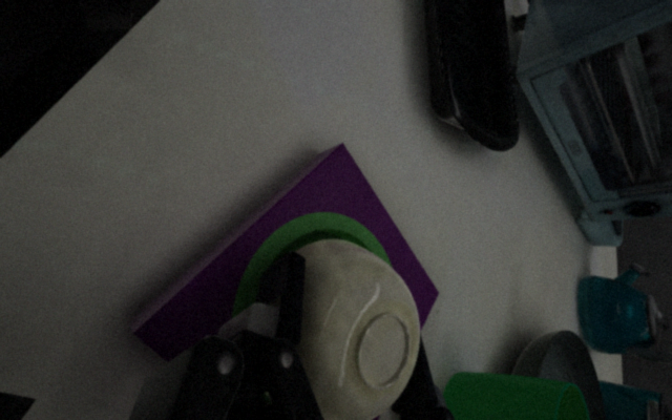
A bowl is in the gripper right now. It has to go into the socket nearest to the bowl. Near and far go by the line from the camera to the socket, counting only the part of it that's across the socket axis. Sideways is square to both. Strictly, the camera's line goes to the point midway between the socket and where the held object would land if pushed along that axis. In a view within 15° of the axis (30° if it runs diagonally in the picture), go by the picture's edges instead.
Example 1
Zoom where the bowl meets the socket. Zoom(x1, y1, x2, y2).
zoom(160, 110, 470, 420)
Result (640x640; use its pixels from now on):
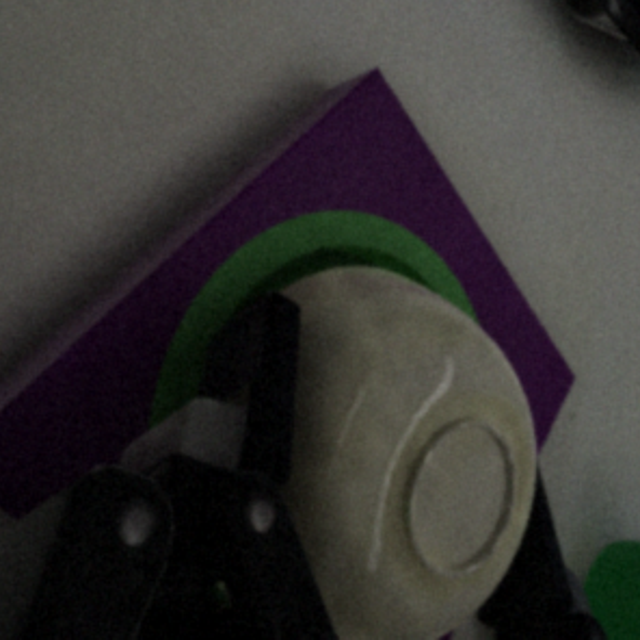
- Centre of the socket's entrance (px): (355, 419)
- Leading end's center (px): (352, 440)
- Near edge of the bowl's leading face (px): (195, 402)
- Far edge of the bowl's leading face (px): (468, 468)
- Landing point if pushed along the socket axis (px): (338, 436)

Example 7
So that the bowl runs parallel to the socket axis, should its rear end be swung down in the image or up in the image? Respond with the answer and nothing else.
Up

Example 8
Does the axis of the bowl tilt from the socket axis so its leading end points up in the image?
Yes

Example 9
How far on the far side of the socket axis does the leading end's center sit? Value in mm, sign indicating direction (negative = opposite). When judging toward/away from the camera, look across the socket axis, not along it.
-4.2

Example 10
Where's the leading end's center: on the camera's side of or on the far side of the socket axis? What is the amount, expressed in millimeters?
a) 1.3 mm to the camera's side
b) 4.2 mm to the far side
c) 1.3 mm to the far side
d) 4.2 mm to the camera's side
d
